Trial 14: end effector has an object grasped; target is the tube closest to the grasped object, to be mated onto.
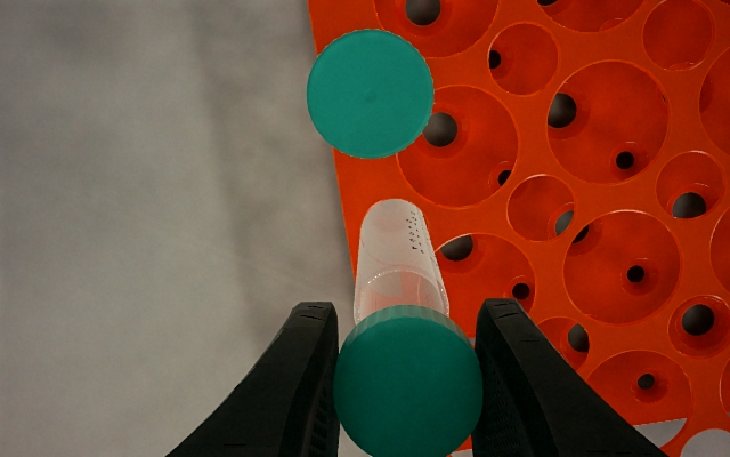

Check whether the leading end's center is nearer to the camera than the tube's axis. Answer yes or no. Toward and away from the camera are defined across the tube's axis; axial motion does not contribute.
No
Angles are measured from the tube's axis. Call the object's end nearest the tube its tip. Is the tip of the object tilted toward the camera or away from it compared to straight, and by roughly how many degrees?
Away from the camera, 9°
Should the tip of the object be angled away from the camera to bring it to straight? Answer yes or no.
no
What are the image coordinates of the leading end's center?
(407, 374)
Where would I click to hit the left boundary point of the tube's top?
(353, 316)
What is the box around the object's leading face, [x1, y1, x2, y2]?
[335, 303, 478, 445]
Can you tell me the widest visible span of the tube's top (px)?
97 px
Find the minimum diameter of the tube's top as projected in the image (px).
92 px
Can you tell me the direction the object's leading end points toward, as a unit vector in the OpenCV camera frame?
[0.03, -0.06, 1.00]
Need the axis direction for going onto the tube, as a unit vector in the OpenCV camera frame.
[0.01, -0.21, 0.98]
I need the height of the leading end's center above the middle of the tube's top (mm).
19.4 mm
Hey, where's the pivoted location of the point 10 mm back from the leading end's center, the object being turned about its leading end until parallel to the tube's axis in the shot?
(410, 402)
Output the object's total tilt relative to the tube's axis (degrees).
9°
